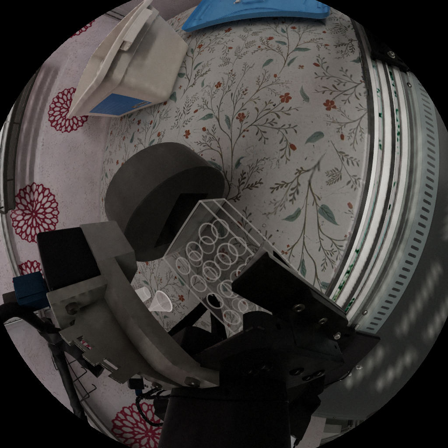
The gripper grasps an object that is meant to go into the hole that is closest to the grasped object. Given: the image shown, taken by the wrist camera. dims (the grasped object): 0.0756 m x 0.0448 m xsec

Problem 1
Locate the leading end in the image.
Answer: (192, 228)
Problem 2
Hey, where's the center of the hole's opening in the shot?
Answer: (180, 220)
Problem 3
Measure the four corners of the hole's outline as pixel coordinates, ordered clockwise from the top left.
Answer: (180, 193), (208, 193), (180, 239), (153, 248)
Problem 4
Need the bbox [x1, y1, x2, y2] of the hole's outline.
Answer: [153, 193, 208, 248]
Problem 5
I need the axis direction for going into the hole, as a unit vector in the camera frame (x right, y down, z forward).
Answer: [-0.69, -0.67, 0.27]
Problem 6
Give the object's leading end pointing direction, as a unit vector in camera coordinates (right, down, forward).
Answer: [-0.69, -0.69, 0.22]
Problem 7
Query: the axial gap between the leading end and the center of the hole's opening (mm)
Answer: 24.7
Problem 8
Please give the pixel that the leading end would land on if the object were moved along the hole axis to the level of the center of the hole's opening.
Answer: (177, 212)
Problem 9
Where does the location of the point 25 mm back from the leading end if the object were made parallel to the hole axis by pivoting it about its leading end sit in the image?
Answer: (209, 246)
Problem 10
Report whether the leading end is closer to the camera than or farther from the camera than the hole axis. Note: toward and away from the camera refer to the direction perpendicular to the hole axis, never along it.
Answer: Closer
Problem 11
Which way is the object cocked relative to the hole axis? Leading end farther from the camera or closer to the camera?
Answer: Closer
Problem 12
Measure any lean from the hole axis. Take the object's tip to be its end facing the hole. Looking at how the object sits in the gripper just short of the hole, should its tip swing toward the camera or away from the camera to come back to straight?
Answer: Its tip should swing 3.5° away from the camera.
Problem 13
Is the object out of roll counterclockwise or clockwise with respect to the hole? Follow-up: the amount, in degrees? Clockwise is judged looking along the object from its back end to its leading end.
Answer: 0.8 degrees clockwise
